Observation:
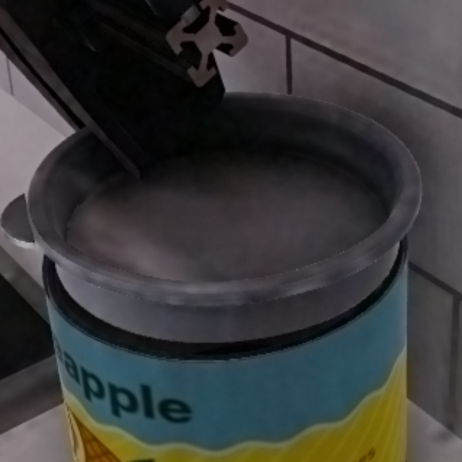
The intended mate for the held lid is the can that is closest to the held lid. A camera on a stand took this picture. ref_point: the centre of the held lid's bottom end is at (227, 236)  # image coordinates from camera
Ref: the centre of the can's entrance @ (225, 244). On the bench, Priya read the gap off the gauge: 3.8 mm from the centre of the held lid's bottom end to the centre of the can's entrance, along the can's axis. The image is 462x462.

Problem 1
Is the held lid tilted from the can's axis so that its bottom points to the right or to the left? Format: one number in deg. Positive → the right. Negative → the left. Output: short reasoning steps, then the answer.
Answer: Bottom at (227, 236)
10 mm back along its center line: (224, 186)
If it were straight, that would be at (223, 187)
The difference has a component of 1.5 px to the right
At about 5.93 px/mm, that's 1.5 / 5.93 = 0.3 mm
Its top leans asin(0.3 / 10) = 2° that way, so its bottom points to the left
Answer: -2
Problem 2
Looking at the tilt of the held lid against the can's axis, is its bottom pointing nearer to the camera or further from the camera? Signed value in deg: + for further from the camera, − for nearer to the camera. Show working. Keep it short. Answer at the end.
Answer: Bottom at (227, 236)
10 mm back along its center line: (224, 186)
If it were straight, that would be at (223, 187)
The difference has a component of 0.1 px further from the camera
At about 3.08 px/mm, that's 0.1 / 3.08 = 0.0 mm
Its top leans asin(0.0 / 10) = 0° that way
Answer: 0
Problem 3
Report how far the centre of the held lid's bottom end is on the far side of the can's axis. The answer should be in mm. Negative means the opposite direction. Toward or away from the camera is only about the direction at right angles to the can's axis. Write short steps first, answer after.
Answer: Bottom at (227, 236), can at (225, 244)
Gap along the axis ≈ 3.8 mm
Pushed straight in, it lands at (229, 254)
Its miss has a component of 10.8 px nearer to the camera
Scale that way ≈ 3.23 px/mm
Offset = 10.8 / 3.23 = 3.3 mm
Answer: -3.3
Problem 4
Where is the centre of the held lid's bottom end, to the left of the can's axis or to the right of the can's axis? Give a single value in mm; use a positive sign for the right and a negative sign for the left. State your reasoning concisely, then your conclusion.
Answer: Bottom at (227, 236), can at (225, 244)
Gap along the axis ≈ 3.8 mm
Pushed straight in, it lands at (229, 254)
Its miss has a component of 3.1 px to the right
Scale that way ≈ 5.7 px/mm
Offset = 3.1 / 5.7 = 0.5 mm
Answer: +0.5
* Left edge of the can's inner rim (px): (52, 259)
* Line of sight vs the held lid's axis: 57 degrees
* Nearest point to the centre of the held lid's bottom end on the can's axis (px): (223, 226)
